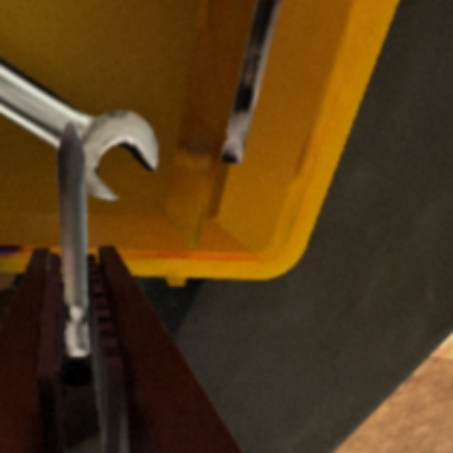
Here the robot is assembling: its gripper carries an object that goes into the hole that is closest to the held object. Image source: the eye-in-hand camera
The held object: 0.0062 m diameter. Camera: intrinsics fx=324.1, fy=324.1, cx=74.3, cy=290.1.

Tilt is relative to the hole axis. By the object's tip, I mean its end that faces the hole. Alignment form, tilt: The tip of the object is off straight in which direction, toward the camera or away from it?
The tip is off straight by 10.8° toward the camera.

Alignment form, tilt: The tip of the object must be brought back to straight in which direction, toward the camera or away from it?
The tip must be brought back 10.8° away from the camera.

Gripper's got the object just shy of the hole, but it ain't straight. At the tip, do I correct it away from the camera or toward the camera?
Away

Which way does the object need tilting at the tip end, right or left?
Left
